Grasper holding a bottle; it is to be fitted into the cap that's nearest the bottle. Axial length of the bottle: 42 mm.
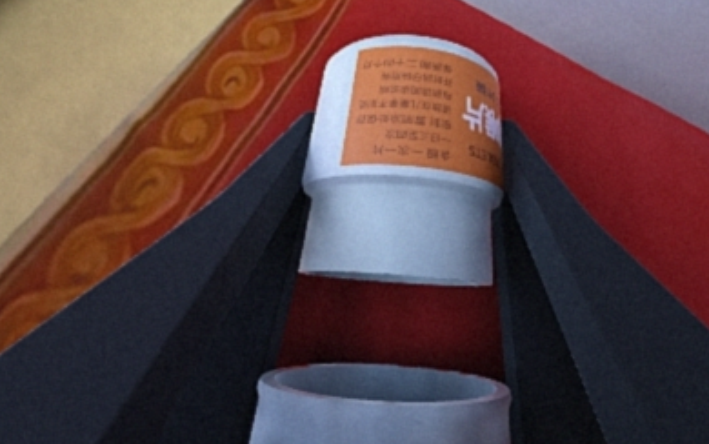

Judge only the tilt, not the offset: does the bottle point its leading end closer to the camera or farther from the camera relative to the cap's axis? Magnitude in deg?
0°

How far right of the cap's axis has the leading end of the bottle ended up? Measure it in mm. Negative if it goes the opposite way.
0.3

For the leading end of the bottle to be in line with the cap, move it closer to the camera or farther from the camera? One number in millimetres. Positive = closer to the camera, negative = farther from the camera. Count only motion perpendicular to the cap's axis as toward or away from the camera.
-2.3
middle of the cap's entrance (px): (386, 379)
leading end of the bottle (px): (396, 279)
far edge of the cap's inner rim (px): (387, 365)
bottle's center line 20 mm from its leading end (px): (404, 169)
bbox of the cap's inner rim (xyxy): [273, 364, 496, 402]
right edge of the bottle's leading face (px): (490, 285)
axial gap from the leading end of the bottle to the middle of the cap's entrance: 14.9 mm
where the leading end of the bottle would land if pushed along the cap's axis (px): (388, 382)
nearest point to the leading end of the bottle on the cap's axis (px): (394, 279)
